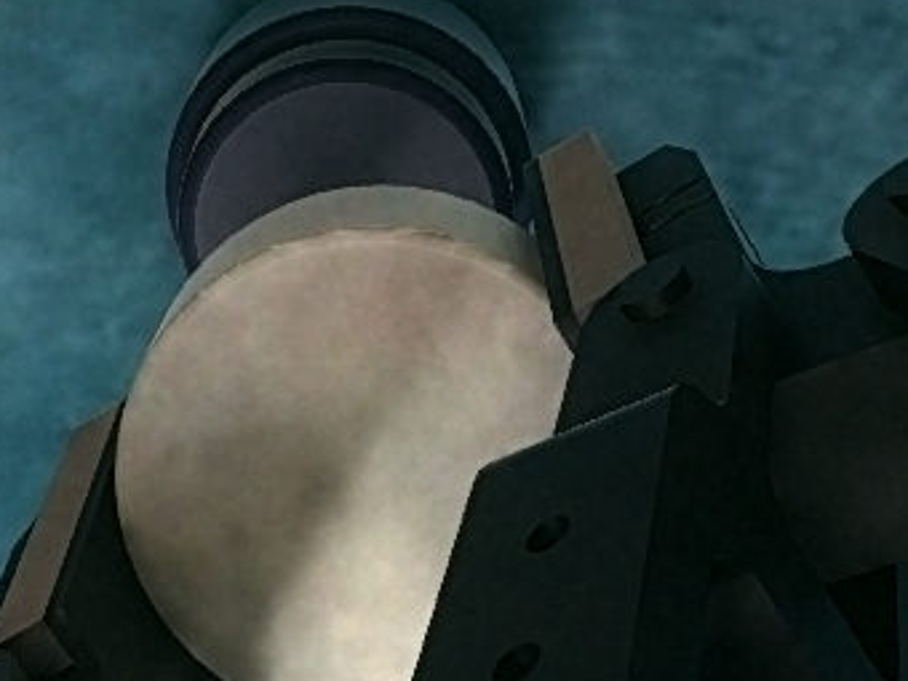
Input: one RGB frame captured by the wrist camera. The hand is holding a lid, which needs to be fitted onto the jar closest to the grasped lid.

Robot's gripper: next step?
Tilt the lid's tail end 2° to the right and 2° further from the camera, pivoting on its leading end. Move the lid 5 mm to the left and 4 mm nearer to the camera. Then guide it straight on.
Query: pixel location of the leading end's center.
(385, 420)
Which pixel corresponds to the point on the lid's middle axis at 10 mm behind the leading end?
(378, 472)
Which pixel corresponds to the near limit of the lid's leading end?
(403, 183)
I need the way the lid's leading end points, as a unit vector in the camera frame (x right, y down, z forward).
[0.03, -0.11, 0.99]
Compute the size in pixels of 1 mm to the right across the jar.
9.9
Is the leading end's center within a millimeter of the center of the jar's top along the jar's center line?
no
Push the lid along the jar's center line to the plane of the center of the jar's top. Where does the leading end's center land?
(391, 265)
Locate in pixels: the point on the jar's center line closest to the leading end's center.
(329, 376)
